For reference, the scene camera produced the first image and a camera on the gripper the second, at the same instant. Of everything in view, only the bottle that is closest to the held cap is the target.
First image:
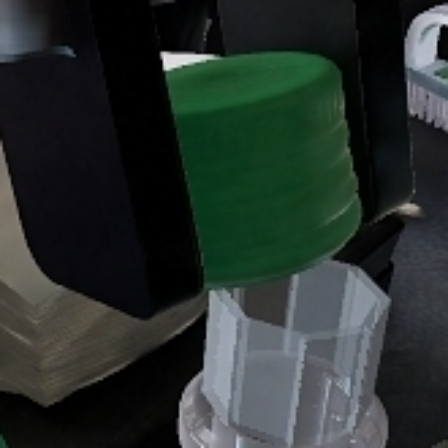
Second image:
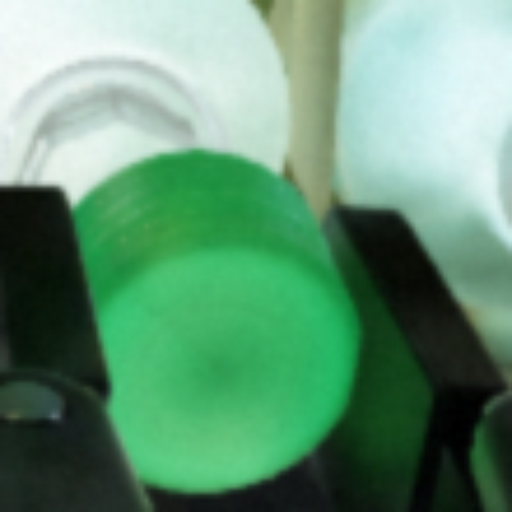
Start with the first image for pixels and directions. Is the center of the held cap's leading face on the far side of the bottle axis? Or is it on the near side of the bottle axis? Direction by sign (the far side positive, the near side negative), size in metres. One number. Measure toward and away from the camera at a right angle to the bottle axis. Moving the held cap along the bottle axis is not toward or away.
-0.0018

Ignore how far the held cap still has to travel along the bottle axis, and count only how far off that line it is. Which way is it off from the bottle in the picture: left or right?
Left

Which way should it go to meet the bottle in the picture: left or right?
Right

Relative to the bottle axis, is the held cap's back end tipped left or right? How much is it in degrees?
left, 15.0°

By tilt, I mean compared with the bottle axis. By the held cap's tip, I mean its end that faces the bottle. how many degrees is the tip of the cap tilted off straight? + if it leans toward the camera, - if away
+5.6°

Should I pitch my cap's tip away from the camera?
Yes.
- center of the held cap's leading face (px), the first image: x=246, y=246
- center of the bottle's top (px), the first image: x=300, y=293
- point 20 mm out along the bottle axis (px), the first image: x=323, y=123
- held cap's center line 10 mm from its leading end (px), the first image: x=230, y=156
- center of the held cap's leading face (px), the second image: x=183, y=271
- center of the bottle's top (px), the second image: x=119, y=216
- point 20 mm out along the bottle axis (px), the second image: x=128, y=260
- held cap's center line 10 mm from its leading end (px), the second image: x=201, y=325
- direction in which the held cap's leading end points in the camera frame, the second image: [-0.01, -0.44, 0.90]
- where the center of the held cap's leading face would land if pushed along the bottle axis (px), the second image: x=179, y=257
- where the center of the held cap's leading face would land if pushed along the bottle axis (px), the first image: x=241, y=294

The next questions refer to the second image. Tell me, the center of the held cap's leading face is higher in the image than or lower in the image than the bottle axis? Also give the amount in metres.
lower, 0.0038 m

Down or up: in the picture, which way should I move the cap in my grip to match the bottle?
up
